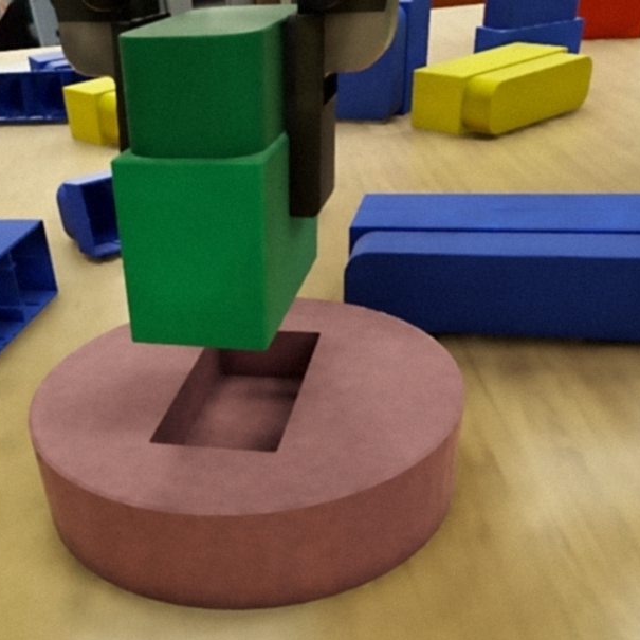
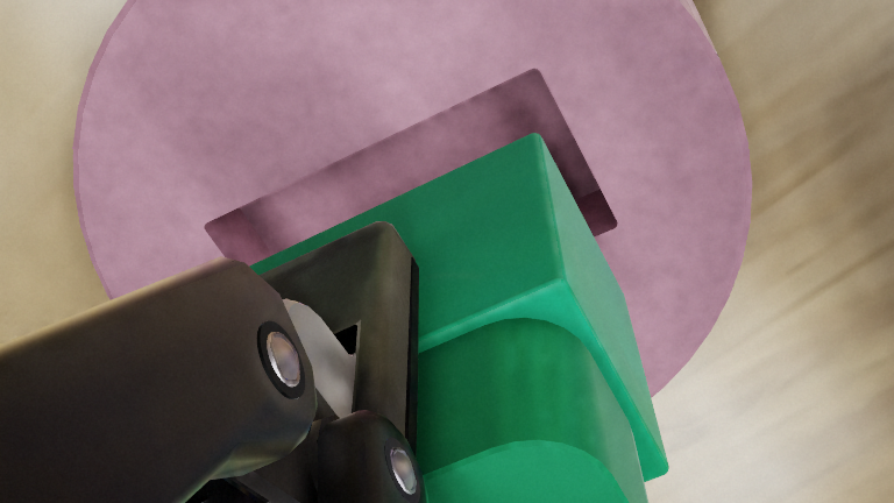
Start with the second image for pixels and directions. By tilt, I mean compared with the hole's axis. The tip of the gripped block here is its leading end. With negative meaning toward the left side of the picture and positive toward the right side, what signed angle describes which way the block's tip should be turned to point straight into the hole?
+3°
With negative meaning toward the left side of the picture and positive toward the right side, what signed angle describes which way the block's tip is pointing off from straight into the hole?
-3°
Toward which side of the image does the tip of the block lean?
Left
